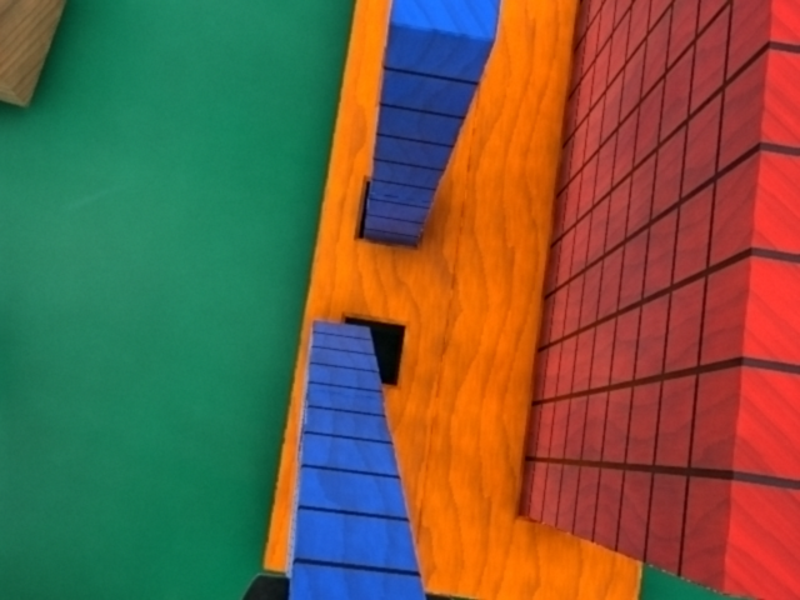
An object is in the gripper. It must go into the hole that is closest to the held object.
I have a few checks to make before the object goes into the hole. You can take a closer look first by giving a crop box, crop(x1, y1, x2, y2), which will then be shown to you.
crop(260, 210, 510, 460)
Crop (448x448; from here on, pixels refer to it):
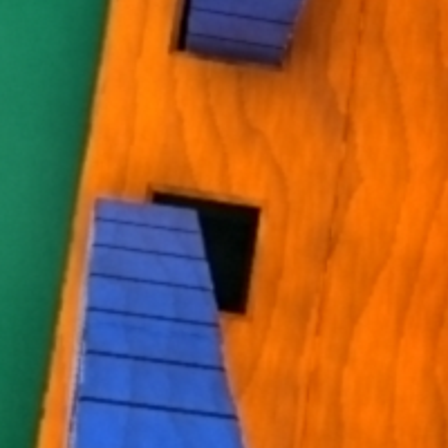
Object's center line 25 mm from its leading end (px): [140, 301]
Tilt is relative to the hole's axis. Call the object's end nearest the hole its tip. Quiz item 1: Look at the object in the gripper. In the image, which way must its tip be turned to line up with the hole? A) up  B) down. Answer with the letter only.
B
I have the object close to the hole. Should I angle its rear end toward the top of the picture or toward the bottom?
Top
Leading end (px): [138, 252]
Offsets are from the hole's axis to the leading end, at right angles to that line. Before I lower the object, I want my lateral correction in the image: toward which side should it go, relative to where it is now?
The right.
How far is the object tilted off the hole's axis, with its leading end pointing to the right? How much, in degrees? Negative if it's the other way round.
-1
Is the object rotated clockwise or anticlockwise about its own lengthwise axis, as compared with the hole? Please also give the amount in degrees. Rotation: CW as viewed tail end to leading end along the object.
1° anticlockwise
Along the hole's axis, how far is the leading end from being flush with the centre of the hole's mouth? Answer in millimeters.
Unclear when looking along the axis: roughly 0 to 20 mm. A look from the side would help.
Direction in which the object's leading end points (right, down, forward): [-0.08, -0.18, 0.98]
